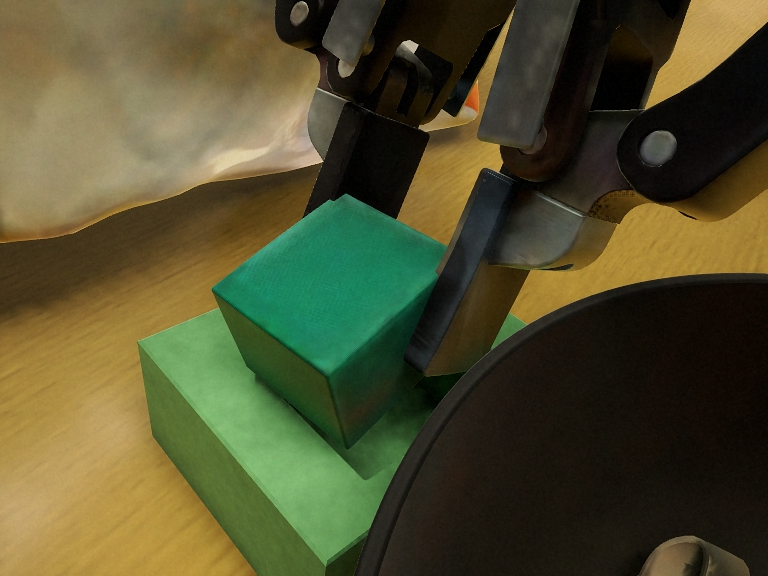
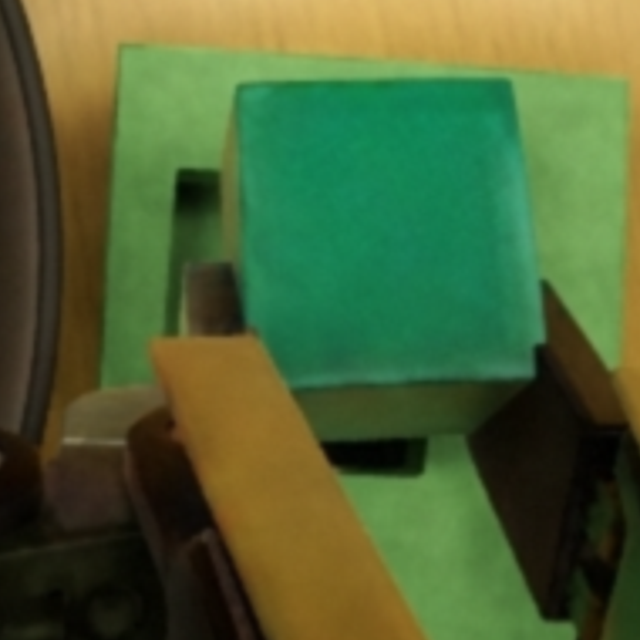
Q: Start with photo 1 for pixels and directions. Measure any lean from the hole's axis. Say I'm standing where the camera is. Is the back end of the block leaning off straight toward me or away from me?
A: Toward

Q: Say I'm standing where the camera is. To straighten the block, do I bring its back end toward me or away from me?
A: Away

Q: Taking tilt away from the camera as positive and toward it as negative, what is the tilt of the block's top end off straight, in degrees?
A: -11°

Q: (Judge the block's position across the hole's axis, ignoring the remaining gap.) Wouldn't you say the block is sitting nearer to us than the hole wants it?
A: No

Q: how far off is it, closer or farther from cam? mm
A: farther, 1.5 mm

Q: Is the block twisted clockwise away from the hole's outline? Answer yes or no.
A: No

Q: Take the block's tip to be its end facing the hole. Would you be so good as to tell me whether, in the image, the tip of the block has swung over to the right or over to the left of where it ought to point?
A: It has swung 11° over to the right.

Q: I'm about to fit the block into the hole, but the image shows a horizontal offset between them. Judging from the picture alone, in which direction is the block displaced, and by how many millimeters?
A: Left, 6.0 mm.

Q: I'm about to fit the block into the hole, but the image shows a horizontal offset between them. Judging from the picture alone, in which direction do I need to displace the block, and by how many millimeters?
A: Right, 6.0 mm.

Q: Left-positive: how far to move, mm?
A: -6.0 mm

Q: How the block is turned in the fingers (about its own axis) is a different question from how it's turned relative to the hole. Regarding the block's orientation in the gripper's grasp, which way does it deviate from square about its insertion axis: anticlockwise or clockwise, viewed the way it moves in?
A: Anticlockwise

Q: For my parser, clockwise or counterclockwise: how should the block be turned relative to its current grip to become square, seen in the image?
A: clockwise

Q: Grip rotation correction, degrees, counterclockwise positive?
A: -3°
